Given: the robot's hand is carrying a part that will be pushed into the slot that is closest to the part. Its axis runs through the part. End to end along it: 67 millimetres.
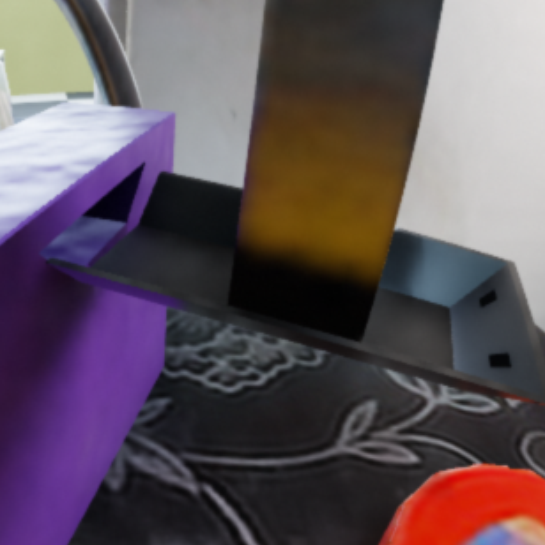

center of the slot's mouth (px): [102, 223]
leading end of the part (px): [112, 230]
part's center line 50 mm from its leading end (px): [422, 312]
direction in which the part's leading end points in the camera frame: [-0.93, -0.27, 0.27]
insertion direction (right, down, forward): [-0.95, -0.20, 0.23]
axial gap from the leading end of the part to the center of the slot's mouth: 1.6 mm
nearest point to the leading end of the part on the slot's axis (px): [111, 224]
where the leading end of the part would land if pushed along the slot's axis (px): [104, 229]
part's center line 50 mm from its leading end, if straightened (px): [425, 289]
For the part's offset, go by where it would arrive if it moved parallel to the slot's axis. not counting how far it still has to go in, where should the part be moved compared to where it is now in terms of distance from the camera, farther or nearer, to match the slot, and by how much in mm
nearer, 1.3 mm
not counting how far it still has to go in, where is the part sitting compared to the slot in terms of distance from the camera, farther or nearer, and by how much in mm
farther, 1.3 mm
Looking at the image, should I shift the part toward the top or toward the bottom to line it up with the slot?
Shift it toward the top of the image.
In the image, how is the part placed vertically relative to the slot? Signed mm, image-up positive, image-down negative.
-1.0 mm
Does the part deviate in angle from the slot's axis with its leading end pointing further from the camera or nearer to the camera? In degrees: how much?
further, 3°
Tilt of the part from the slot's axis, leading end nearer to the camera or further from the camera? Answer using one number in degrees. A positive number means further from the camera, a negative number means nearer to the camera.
3
